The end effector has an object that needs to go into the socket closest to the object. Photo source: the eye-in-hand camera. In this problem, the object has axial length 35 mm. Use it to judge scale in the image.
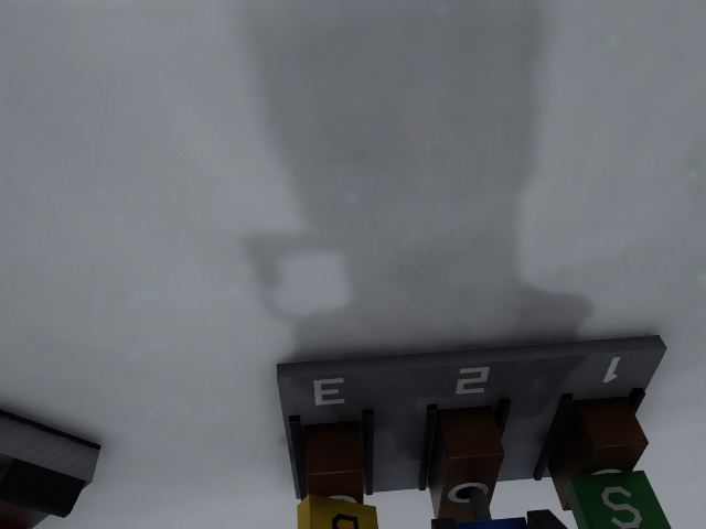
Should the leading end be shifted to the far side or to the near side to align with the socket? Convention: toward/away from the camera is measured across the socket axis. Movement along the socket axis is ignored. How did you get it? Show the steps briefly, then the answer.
Leading end at (476, 490), socket at (468, 492)
Gap along the axis ≈ 0.6 mm
Pushed straight in, it lands at (475, 488)
Its miss has a component of 2.5 px to the near side
Scale that way ≈ 1.37 px/mm
Offset = 2.5 / 1.37 = 1.8 mm
Answer: far side
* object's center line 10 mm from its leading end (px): (482, 521)
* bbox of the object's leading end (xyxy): [468, 487, 483, 493]
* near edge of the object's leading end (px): (475, 488)
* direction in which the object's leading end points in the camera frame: [-0.08, -0.76, 0.64]
